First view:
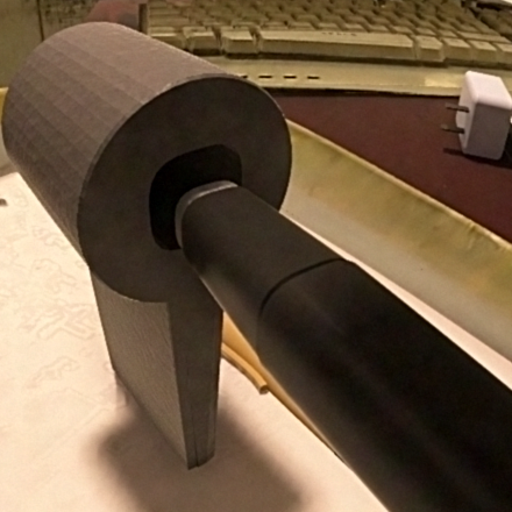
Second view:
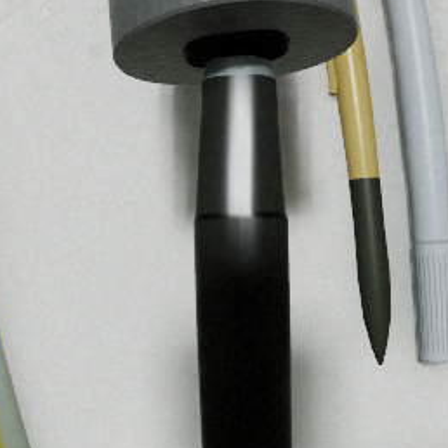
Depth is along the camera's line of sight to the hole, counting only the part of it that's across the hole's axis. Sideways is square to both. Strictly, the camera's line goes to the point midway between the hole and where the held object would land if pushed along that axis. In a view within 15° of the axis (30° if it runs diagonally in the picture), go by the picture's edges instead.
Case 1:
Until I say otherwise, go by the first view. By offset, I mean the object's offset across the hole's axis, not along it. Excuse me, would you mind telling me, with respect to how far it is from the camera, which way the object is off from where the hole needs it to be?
Too far from the camera
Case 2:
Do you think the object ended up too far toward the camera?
No
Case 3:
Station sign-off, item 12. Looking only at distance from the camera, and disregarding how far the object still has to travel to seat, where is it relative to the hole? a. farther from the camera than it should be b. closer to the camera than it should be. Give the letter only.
a
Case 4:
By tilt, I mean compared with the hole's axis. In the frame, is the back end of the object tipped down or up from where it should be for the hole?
down
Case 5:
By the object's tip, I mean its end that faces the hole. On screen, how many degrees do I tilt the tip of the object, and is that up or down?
3.3°, down
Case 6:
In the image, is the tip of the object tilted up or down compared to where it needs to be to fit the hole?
up
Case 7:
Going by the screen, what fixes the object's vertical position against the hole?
Bring it higher
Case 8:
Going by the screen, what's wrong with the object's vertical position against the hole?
It's low
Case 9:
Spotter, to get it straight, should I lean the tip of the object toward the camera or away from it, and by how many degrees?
Toward the camera, 4.6°
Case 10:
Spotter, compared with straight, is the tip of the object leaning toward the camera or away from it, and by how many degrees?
Away from the camera, 4.6°
